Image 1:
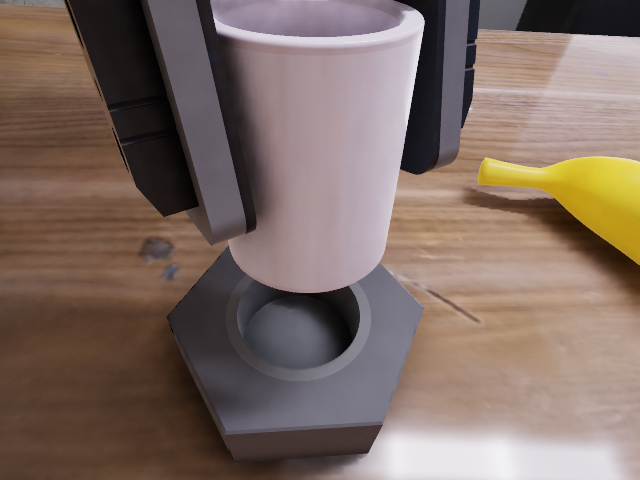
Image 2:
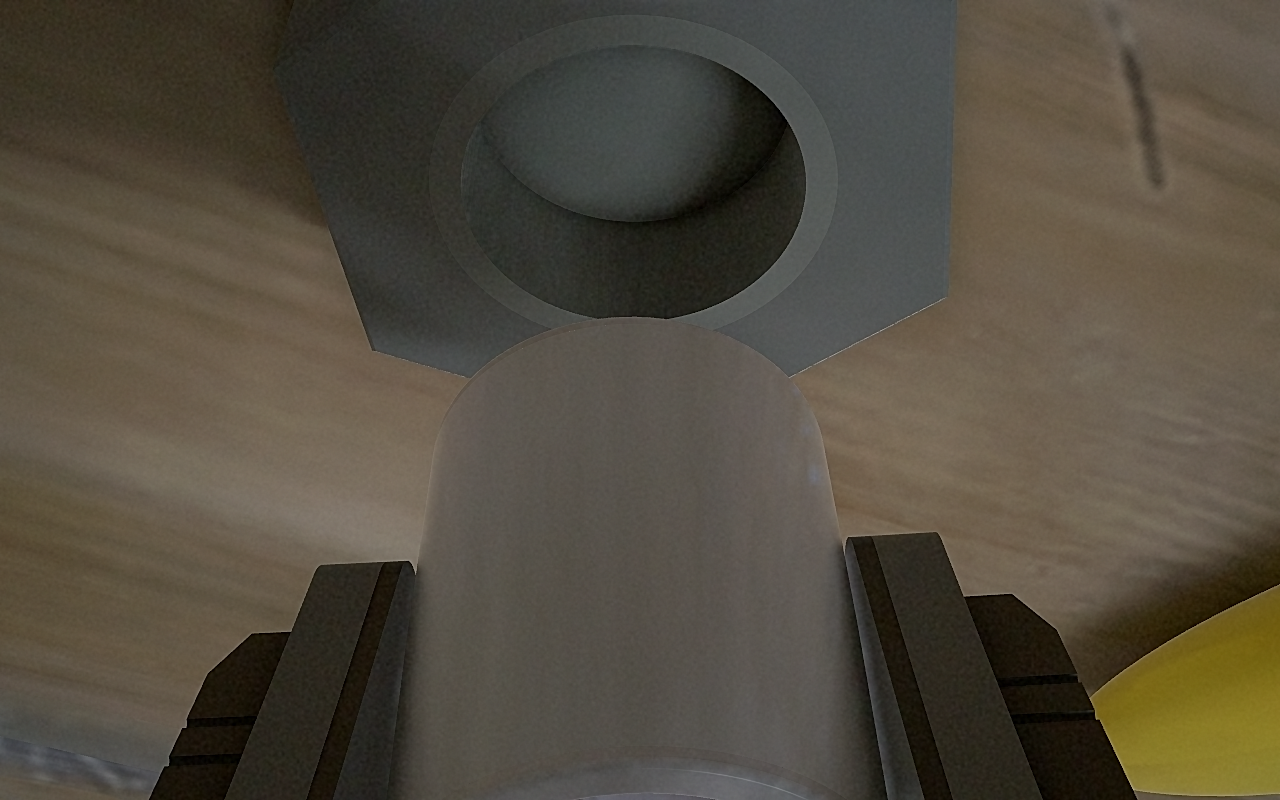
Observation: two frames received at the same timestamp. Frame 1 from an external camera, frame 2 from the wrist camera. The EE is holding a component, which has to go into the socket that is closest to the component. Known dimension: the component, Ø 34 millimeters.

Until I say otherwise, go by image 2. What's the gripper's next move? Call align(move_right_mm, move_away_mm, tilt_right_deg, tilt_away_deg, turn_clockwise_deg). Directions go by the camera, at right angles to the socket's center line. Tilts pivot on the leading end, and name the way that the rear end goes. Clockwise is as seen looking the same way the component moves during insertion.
align(0.3, -3.2, -1, 7, 0)

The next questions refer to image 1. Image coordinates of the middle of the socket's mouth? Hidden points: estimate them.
(299, 311)

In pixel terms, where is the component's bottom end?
(307, 235)

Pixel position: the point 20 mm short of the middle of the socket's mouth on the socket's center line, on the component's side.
(301, 267)

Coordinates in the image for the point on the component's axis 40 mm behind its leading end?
(309, 38)

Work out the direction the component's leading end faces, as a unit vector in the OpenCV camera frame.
[-0.02, 0.76, 0.65]

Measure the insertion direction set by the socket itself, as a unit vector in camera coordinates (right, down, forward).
[-0.06, 0.68, 0.73]

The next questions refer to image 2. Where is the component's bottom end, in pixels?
(629, 472)

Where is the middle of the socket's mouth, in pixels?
(633, 194)

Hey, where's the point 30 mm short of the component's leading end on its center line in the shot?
(635, 754)

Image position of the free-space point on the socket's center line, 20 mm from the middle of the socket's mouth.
(632, 329)

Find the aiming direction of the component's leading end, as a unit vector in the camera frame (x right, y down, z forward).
[-0.02, -0.63, 0.78]

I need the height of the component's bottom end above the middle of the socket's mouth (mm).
34.8 mm

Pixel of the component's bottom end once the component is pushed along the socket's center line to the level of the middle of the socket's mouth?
(630, 219)

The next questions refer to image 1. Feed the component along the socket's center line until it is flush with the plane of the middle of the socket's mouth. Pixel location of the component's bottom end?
(303, 320)

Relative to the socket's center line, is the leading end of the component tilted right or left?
Right
